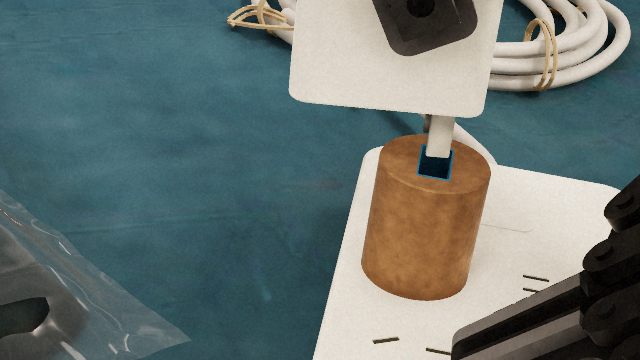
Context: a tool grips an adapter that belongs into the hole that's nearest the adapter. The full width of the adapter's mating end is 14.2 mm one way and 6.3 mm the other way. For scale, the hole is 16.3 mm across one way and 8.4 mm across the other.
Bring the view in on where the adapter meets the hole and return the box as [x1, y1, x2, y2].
[370, 0, 570, 200]
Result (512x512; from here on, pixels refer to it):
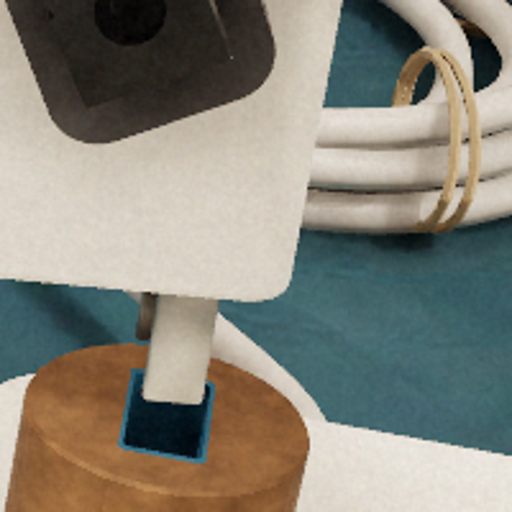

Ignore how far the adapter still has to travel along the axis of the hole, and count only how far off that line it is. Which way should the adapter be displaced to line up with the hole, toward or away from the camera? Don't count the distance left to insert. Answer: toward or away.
away

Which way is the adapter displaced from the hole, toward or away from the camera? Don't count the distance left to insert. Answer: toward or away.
toward

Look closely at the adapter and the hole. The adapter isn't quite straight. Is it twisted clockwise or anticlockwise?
anticlockwise

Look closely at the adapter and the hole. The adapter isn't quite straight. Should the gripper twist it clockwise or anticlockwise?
clockwise

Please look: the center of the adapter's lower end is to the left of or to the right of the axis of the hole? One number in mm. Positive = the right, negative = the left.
-1

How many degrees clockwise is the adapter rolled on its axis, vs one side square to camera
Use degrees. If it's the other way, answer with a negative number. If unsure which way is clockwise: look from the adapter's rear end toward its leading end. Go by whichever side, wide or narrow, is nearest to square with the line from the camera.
-8

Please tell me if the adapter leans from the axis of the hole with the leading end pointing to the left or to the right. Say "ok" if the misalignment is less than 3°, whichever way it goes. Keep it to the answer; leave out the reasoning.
ok

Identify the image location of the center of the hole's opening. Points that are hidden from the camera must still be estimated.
(167,414)

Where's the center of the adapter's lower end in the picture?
(167,370)

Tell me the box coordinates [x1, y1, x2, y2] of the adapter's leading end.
[134, 335, 202, 407]

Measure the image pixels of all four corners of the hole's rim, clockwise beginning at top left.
(135,371), (211,386), (201,459), (122,444)

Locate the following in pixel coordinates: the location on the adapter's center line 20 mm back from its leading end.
(195,201)

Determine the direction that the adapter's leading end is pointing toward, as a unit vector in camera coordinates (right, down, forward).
[-0.10, 0.85, 0.52]

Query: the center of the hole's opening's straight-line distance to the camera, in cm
35.3 cm

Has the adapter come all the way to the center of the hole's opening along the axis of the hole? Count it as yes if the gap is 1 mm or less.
no

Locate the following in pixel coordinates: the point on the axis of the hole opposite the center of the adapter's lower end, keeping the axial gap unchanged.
(178,362)

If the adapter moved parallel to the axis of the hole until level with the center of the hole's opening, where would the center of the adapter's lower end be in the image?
(156,423)

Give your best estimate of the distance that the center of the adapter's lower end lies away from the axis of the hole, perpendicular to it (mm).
3
